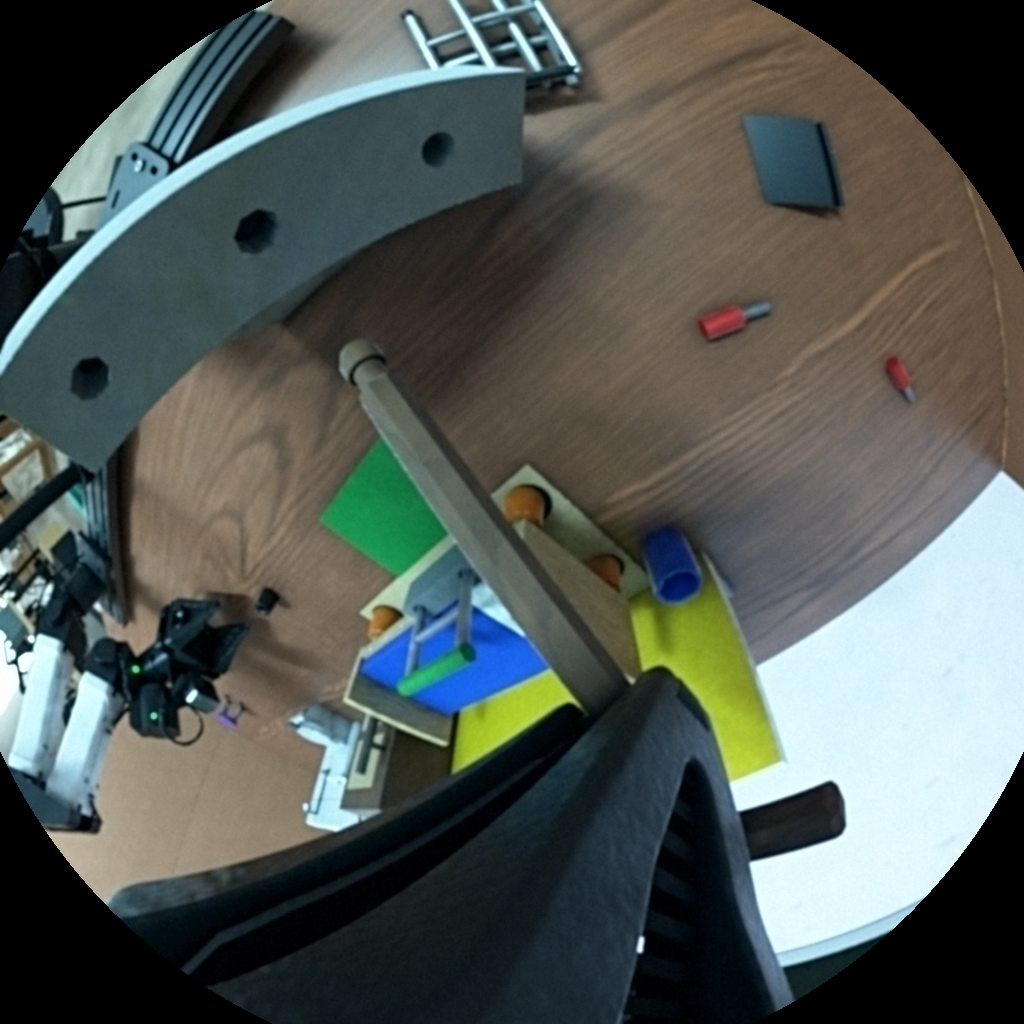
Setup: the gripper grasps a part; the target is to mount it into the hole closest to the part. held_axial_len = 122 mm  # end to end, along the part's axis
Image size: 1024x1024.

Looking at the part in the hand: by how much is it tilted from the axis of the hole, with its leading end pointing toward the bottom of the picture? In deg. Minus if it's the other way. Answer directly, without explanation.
-6
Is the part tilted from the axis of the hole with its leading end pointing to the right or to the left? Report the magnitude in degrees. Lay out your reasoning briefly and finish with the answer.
Leading end at [354, 350]
50 mm back along its center line: [515, 577]
If it were straight, that would be at [547, 547]
The difference has a component of 37.2 px to the left
At about 6.97 px/mm, that's 37.2 / 6.97 = 5.3 mm
Its back end leans asin(5.3 / 50) = 6° that way, so its leading end points to the right
Answer: right, 6°
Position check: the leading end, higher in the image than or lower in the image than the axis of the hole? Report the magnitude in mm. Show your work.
Leading end at [354, 350], hole at [257, 232]
Gap along the axis ≈ 66.2 mm
Pushed straight in, it lands at [258, 252]
Its miss has a component of 17.6 px toward the bottom of the picture
Scale that way ≈ 2.78 px/mm
Offset = 17.6 / 2.78 = 6.3 mm
Answer: lower, 6.3 mm
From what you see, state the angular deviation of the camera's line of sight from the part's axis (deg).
49°
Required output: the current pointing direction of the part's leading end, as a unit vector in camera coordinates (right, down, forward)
[-0.60, -0.79, 0.14]
